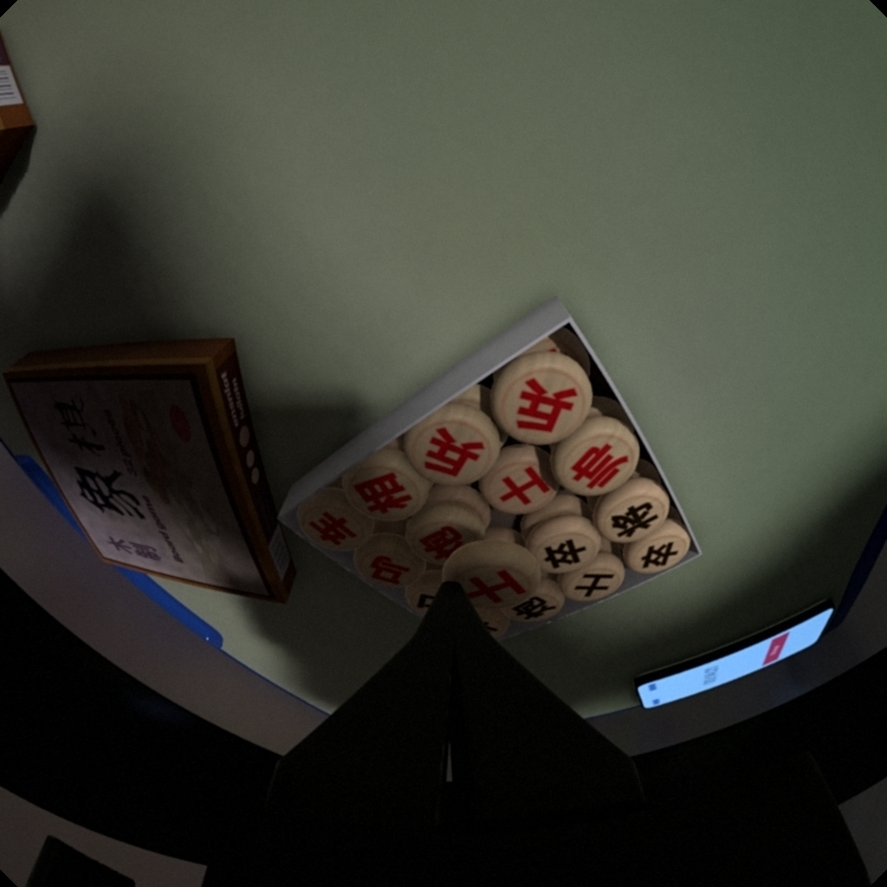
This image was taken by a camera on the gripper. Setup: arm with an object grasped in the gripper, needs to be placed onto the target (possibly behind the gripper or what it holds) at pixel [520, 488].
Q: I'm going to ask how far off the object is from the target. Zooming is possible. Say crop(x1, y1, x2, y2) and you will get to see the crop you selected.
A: crop(400, 400, 610, 610)
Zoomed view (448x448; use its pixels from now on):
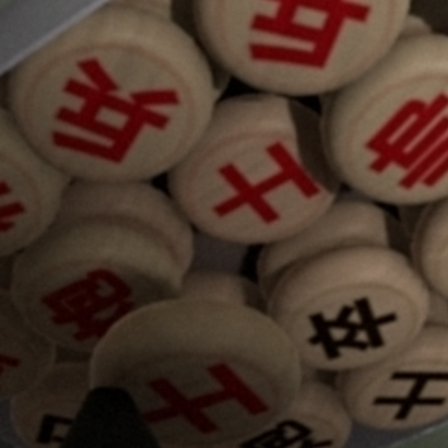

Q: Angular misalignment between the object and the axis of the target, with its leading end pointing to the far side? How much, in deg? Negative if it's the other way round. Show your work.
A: If it were straight, the object would be seen about 53° from end-on
It's seen about 54° from end-on
Its tail end leans 54 - 53 = 1° to the far side, so its leading end points to the near side
=> -1

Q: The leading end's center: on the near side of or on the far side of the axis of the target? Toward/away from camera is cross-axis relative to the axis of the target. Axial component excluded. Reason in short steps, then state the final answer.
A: Leading end at (195, 352), target at (258, 189)
Gap along the axis ≈ 26.4 mm
Pushed straight on, it lands at (190, 213)
Its miss has a component of 17.2 px to the far side
Scale that way ≈ 4.85 px/mm
Offset = 17.2 / 4.85 = 3.5 mm
=> Far side
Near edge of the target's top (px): (254, 123)
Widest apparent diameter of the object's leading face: 192 px
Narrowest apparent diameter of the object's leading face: 113 px
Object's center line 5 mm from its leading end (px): (195, 383)
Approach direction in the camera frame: [0.05, -0.59, 0.80]
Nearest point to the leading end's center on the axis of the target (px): (274, 328)
